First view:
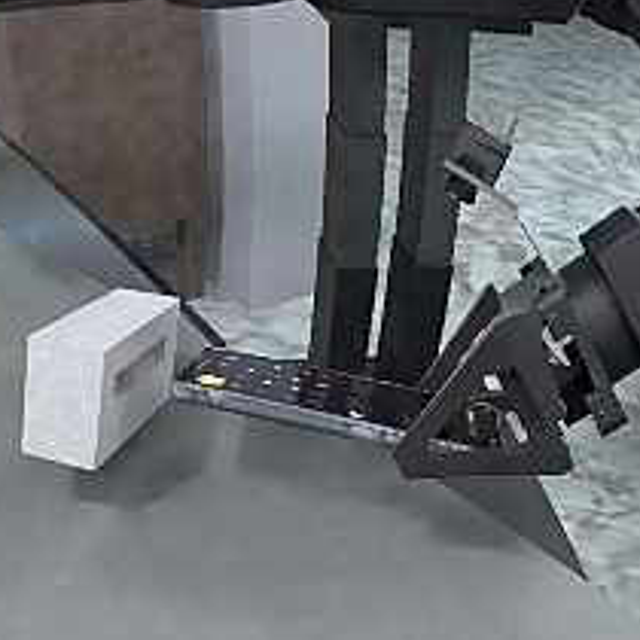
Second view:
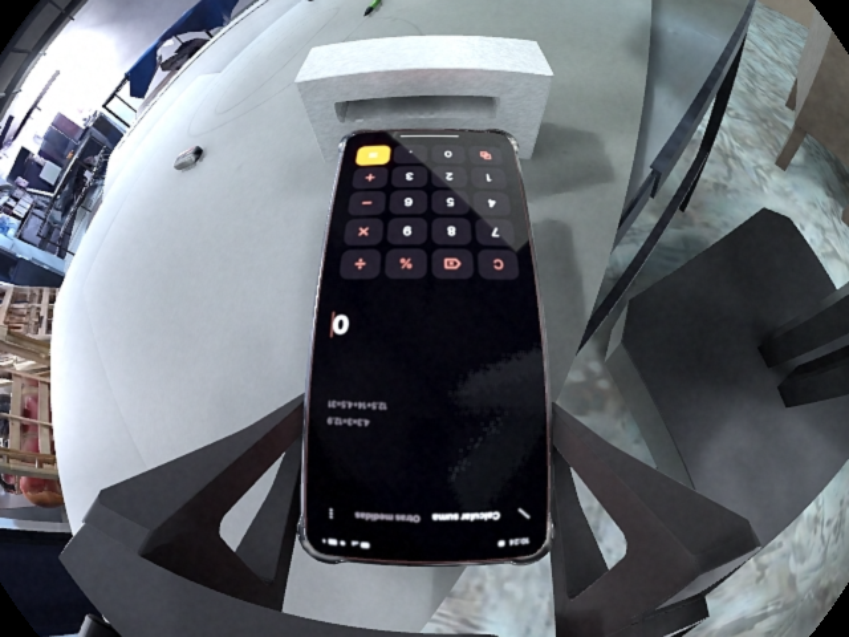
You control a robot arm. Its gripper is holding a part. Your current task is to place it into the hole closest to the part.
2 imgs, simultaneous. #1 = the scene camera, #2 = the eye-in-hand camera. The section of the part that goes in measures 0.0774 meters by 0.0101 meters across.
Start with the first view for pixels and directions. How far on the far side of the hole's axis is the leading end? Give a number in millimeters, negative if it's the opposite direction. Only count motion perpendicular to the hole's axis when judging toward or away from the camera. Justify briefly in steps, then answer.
The first view: leading end at (187, 369), hole at (141, 366)
The second view: leading end at (428, 132), hole at (417, 107)
Let g be the gap along the axis, d the offset away from the first view's camera, and s the offset downward in the first view
s ≈ -3.2 mm
In the first view it looks 23.1 mm out along the axis: 0.96 g + 0.28 d = 23.1
In the second view it looks 5.4 mm across the axis (right is positive): 0.97 d - 0.24 s = 5.4
Solving: g = 22.7 mm, d = 4.8 mm
=> +4.8
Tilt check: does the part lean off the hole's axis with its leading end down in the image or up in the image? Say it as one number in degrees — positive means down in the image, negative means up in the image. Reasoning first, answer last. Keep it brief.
Leading end at (187, 369)
50 mm back along its center line: (281, 389)
If it were straight, that would be at (281, 388)
The difference has a component of 0.3 px down in the image
At about 2.05 px/mm, that's 0.3 / 2.05 = 0.1 mm
Its tail end leans asin(0.1 / 50) = 0° that way
=> 0
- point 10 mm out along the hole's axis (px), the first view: (160, 370)
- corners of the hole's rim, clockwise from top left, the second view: (333, 102), (501, 97), (498, 119), (339, 123)
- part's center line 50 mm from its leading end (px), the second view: (428, 221)
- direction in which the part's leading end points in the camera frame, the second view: [0.01, -0.95, 0.33]
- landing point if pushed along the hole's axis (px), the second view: (428, 104)
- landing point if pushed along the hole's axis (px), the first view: (145, 361)
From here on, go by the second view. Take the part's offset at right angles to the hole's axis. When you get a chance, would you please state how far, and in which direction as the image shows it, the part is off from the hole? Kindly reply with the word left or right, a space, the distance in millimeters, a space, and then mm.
right 5.5 mm
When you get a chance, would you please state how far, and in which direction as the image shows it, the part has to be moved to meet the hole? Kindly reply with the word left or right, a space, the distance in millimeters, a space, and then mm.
left 5.5 mm
